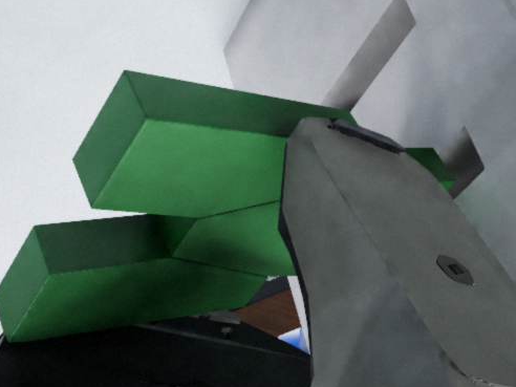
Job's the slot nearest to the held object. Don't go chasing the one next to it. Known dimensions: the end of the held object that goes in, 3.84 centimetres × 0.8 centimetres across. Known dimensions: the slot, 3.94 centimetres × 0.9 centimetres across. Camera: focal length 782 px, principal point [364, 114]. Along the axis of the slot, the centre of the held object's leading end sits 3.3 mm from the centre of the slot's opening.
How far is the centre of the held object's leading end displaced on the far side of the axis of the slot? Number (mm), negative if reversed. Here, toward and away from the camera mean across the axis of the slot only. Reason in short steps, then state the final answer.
Leading end at [401, 212], slot at [414, 209]
Gap along the axis ≈ 3.3 mm
Pushed straight in, it lands at [416, 211]
Its miss has a component of 1.5 px closer to the camera
Scale that way ≈ 3.36 px/mm
Offset = 1.5 / 3.36 = 0.4 mm
So: -0.4

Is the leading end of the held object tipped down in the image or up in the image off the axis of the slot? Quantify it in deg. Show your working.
Leading end at [401, 212]
50 mm back along its center line: [161, 215]
If it were straight, that would be at [124, 218]
The difference has a component of 2.0 px up in the image
At about 7.25 px/mm, that's 2.0 / 7.25 = 0.3 mm
Its back end leans asin(0.3 / 50) = 0° that way
So: 0 deg

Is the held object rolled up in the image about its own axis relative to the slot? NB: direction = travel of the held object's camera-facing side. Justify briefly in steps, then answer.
Across its leading end, its midline runs from [390, 195] to [413, 229]
Matched to the slot, that would run from [392, 193] to [411, 231]
So it's rolled about 8° up in the image
So: yes

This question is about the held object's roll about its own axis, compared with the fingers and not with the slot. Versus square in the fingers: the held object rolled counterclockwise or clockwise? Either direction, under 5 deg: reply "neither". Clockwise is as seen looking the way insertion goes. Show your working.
Across its leading end, its midline runs from [390, 195] to [413, 229]
Square in the fingers, that would run from [392, 193] to [411, 231]
So it's rolled about 9° counterclockwise
So: counterclockwise

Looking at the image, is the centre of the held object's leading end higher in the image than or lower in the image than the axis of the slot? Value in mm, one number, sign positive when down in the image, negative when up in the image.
0.5

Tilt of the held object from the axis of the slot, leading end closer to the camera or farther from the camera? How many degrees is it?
farther, 13 deg
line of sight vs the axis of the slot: 52 deg
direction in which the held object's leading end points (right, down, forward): [0.68, 0.08, 0.73]
